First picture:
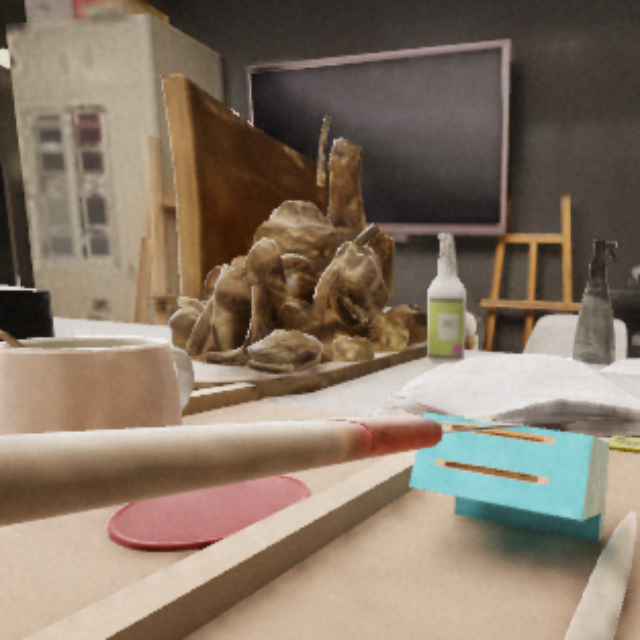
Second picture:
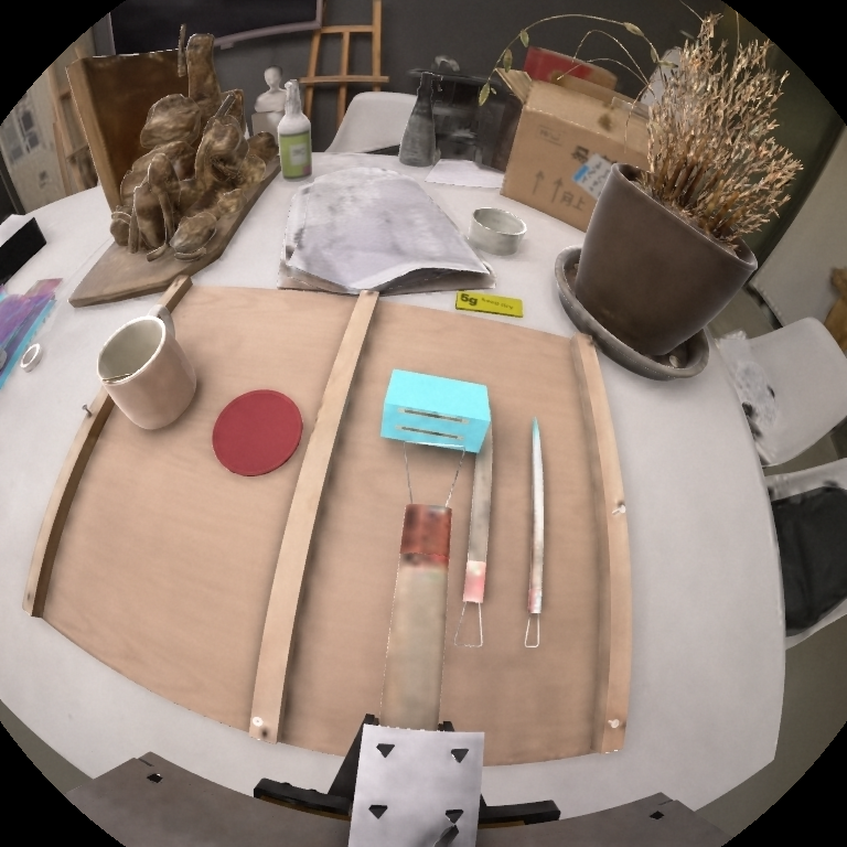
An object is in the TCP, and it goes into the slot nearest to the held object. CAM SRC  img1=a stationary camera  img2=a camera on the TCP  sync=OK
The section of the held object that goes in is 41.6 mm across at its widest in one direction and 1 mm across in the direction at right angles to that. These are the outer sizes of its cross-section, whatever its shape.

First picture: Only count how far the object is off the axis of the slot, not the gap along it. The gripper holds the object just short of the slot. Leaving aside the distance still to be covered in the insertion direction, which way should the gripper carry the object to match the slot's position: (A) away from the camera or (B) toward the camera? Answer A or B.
A

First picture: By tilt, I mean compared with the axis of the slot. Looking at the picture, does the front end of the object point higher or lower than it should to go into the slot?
higher

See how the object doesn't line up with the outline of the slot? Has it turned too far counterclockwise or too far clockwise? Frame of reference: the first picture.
counterclockwise

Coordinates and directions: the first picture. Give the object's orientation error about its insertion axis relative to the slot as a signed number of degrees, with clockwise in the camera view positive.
-7°

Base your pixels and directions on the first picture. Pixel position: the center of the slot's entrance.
(496, 432)

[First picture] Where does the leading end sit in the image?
(472, 423)

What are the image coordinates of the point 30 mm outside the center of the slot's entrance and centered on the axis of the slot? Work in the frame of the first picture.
(467, 425)

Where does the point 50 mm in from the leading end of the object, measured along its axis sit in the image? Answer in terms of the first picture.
(397, 433)

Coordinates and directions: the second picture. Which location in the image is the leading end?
(434, 443)

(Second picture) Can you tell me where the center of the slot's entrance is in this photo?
(433, 415)

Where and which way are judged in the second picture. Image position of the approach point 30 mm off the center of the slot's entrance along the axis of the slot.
(431, 443)

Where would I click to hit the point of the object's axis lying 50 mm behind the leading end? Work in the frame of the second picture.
(428, 510)

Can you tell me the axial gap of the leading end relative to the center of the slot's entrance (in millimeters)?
30 mm

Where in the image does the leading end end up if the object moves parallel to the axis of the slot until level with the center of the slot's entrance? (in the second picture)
(436, 415)

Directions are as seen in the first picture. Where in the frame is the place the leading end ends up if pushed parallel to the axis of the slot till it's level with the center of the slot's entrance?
(501, 431)

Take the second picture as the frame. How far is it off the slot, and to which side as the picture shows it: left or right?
2 mm to the right

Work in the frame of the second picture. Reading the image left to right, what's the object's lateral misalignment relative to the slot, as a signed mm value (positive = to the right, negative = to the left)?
+2 mm
